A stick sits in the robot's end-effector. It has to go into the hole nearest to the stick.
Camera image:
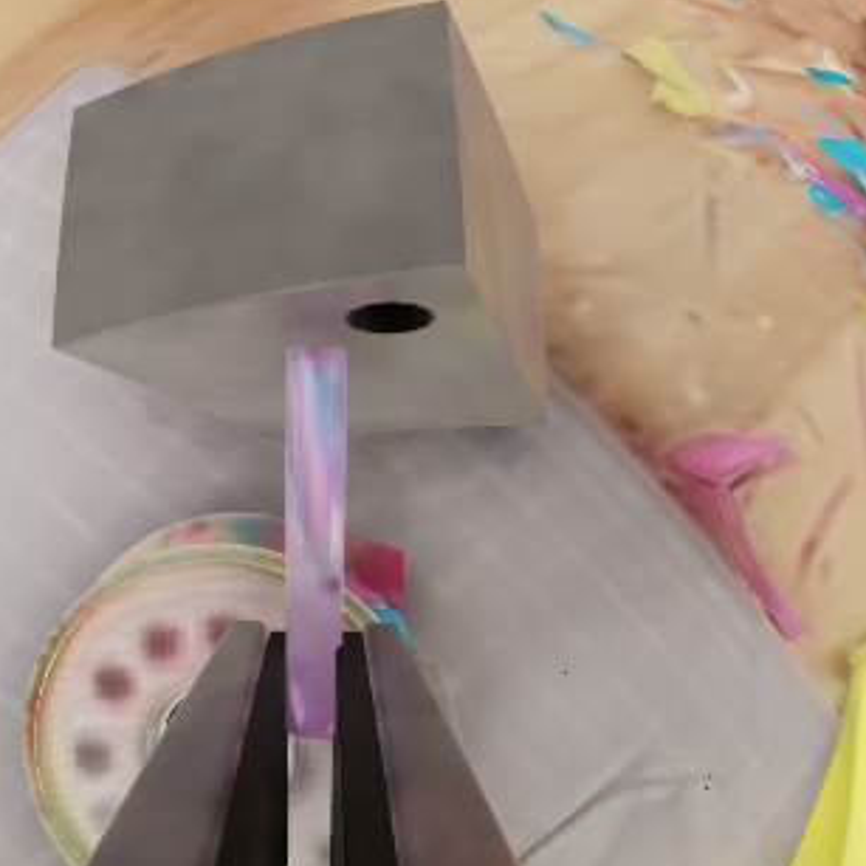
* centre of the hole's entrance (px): (389, 318)
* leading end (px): (316, 348)
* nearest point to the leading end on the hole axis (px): (390, 342)
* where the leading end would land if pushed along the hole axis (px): (316, 325)
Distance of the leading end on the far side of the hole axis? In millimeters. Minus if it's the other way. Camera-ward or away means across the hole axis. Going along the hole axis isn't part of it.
2
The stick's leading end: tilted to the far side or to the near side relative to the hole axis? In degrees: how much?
near side, 13.7°
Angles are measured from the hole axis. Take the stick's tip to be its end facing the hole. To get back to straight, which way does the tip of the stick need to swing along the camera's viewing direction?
Away from the camera
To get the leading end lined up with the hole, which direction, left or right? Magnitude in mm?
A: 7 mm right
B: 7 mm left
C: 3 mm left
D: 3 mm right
A
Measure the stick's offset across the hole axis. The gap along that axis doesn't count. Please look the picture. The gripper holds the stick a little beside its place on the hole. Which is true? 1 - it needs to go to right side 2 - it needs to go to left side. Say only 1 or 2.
1
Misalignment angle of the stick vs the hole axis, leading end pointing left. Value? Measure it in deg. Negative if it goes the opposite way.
-1.1
